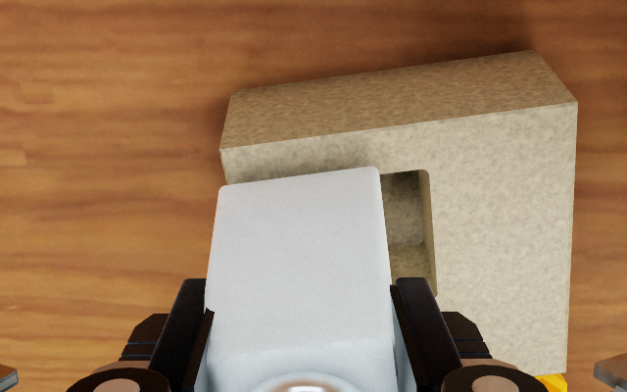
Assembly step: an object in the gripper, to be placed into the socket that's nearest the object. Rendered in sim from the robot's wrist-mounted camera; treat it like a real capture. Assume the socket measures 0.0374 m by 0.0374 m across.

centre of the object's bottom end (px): (308, 245)
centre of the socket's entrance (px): (355, 246)
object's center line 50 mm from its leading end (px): (306, 382)
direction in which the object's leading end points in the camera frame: [0.00, -0.39, 0.92]
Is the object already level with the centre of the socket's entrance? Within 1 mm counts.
no
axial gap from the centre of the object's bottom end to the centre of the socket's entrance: 6.7 mm
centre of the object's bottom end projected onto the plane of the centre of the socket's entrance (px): (308, 229)
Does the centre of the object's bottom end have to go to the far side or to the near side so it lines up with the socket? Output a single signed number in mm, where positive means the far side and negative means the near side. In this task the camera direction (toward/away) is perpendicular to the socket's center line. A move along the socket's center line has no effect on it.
5.6
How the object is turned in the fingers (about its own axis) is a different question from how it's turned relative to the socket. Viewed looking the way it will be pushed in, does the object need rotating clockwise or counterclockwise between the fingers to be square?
clockwise
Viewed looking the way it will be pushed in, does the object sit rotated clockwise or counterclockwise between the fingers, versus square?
counterclockwise
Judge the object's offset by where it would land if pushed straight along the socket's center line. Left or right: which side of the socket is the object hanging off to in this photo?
left
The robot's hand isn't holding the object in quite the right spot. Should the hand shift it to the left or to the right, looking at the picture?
It should shift it to the right.
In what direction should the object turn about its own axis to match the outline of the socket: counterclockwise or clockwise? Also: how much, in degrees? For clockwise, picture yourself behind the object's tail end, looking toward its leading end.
0°
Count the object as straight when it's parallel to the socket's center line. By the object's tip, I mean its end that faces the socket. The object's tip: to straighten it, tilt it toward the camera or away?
Toward, by 7°.
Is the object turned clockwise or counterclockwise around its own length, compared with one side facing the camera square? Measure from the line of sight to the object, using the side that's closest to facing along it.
counterclockwise
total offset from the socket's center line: 12.1 mm
